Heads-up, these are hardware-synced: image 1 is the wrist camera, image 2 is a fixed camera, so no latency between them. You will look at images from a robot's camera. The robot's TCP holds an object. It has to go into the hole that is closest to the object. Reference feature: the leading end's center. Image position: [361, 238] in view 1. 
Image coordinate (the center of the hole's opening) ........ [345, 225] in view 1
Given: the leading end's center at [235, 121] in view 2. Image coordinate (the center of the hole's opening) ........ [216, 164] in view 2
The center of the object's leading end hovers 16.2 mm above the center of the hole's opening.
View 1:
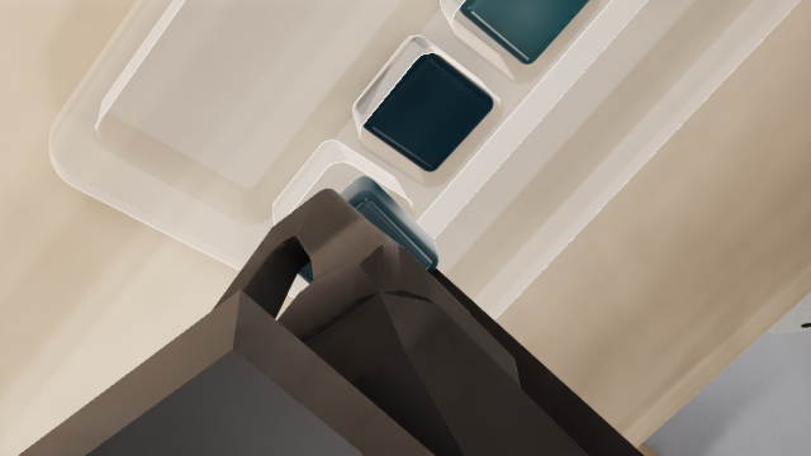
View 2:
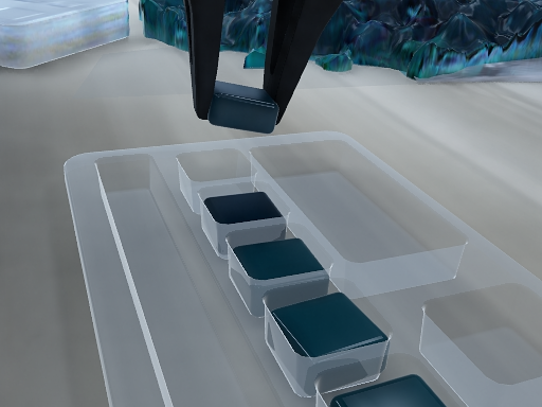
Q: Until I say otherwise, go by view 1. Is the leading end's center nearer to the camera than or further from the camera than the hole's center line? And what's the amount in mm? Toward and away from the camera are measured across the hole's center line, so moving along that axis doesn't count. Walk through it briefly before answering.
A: View 1: leading end at [361, 238], hole at [345, 225]
View 2: leading end at [235, 121], hole at [216, 164]
Let g be the gap along the axis, d the offset away from view 1's camera, and s the offset to the right in view 1
s ≈ 2.1 mm
In view 1 it looks 3.4 mm out along the axis: 0.57 g + 0.82 d - 0.01 s = 3.4
In view 2 it looks 13.2 mm out along the axis: 0.92 g + 0.13 d - 0.38 s = 13.2
Solving: g = 16.2 mm, d = -7.1 mm
=> 7.1 mm nearer
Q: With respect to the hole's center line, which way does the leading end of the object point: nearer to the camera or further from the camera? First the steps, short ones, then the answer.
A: If it were straight, the object would be seen about 36° from end-on
It's seen about 28° from end-on
Its rear end leans 36 - 28 = 8° nearer to the camera, so its leading end points further from the camera
=> Further
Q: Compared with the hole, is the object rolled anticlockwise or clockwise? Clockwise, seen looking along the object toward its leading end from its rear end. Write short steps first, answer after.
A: Across its leading end, its midline runs from [322, 271] to [402, 204]
Matched to the hole, that would run from [328, 276] to [396, 199]
So it's rolled about 9° clockwise
=> Clockwise
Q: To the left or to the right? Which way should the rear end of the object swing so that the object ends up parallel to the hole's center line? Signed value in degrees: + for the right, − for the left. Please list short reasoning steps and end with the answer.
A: Leading end at [361, 238]
10 mm back along its center line: [363, 265]
If it were straight, that would be at [372, 269]
The difference has a component of 7.7 px to the left
At about 5.69 px/mm, that's 7.7 / 5.69 = 1.4 mm
Its rear end leans asin(1.4 / 10) = 8° that way, so its leading end points to the right
=> 8
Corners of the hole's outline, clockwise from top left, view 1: [337, 156], [421, 208], [352, 287], [267, 242]
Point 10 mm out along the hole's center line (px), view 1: [354, 252]
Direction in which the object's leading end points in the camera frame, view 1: [-0.07, -0.45, 0.89]
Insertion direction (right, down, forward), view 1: [-0.24, -0.54, 0.81]
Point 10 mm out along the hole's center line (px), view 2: [216, 135]
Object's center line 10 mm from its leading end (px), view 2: [242, 90]
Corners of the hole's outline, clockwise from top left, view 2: [174, 154], [237, 148], [260, 174], [191, 182]
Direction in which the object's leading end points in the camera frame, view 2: [-0.23, 0.90, 0.36]
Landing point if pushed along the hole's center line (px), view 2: [234, 169]
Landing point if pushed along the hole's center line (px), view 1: [345, 194]
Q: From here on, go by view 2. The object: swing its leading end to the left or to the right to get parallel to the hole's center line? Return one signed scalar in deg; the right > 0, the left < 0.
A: 11
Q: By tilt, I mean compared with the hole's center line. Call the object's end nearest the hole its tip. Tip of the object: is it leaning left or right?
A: Left.
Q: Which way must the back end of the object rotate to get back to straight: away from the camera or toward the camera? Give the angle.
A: Toward the camera, 5°
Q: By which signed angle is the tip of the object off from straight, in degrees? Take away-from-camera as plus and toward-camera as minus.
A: -5°
